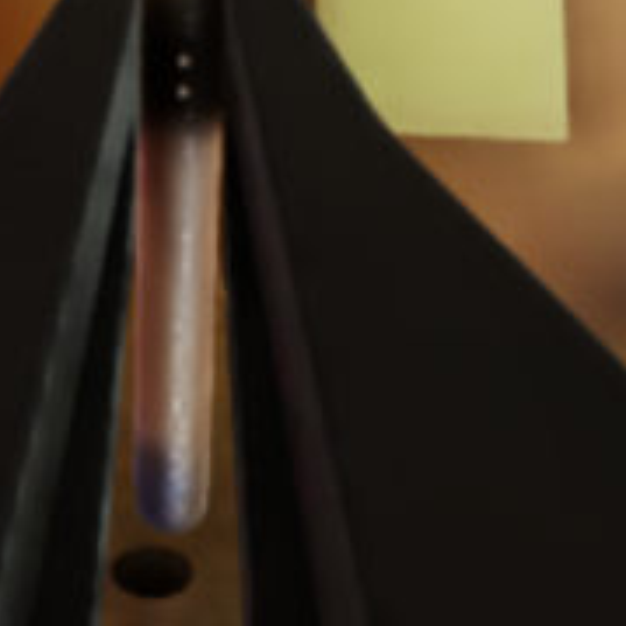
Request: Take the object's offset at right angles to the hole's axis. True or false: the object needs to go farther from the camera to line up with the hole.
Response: False
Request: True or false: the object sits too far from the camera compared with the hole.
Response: True
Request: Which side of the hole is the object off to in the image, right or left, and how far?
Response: Right, 1.7 mm
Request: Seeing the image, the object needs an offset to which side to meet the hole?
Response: The left
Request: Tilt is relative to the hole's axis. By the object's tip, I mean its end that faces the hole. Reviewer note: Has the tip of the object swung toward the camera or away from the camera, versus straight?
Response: The tip has swung 23° away from the camera.
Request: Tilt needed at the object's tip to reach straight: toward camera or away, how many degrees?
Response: Toward, 23°
